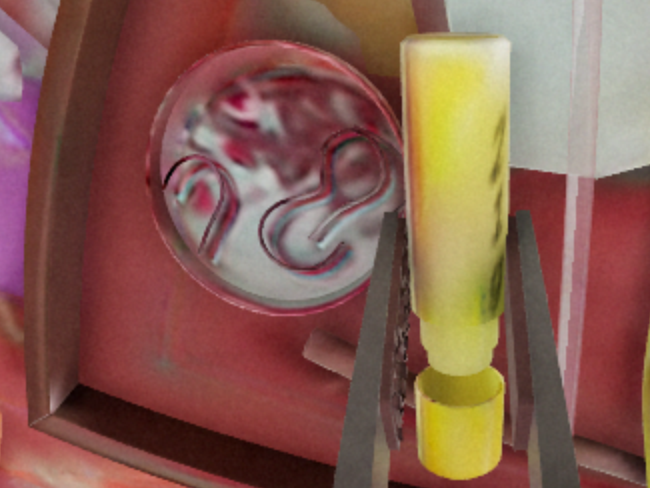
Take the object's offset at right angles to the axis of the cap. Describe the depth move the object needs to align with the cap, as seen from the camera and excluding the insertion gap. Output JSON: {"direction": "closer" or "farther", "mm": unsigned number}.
{"direction": "closer", "mm": 1.7}

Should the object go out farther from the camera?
No

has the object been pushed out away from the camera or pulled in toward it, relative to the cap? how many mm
pushed out away from the camera, 1.7 mm
